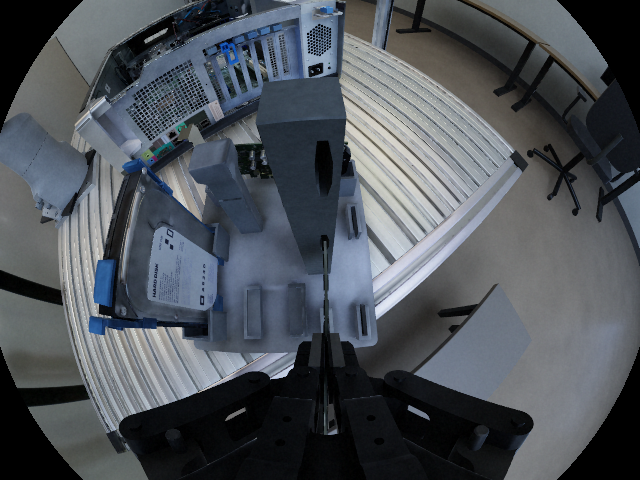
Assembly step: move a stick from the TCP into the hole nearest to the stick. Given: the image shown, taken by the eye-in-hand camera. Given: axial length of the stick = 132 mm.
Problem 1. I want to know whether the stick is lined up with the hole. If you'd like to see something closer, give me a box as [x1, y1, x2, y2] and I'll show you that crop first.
[230, 160, 450, 380]
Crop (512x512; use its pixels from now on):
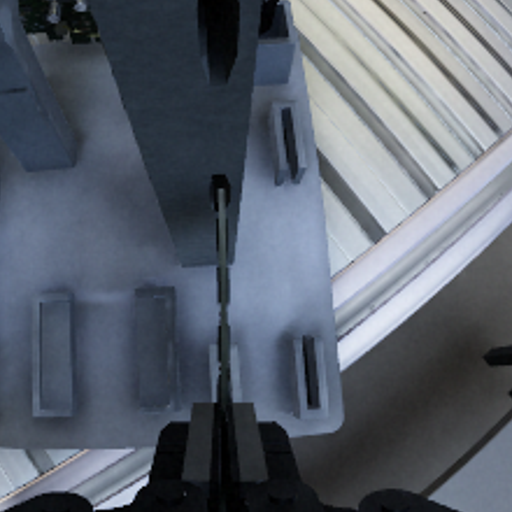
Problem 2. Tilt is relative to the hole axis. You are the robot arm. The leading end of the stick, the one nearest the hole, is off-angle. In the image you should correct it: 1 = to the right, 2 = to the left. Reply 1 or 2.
2
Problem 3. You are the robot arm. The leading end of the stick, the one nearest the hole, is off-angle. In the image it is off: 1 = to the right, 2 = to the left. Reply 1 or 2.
1
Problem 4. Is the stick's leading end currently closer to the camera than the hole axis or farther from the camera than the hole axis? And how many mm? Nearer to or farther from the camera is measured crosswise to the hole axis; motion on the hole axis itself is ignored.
closer, 3.0 mm
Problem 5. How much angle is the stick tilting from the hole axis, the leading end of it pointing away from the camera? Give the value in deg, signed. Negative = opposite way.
-2
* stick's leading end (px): (221, 204)
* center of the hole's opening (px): (220, 194)
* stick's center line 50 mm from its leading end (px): (222, 388)
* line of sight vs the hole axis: 72°
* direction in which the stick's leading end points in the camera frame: [0.00, -0.95, 0.30]
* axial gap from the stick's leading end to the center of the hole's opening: 3.8 mm
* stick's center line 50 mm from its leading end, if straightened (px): (232, 388)
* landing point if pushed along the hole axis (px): (220, 191)
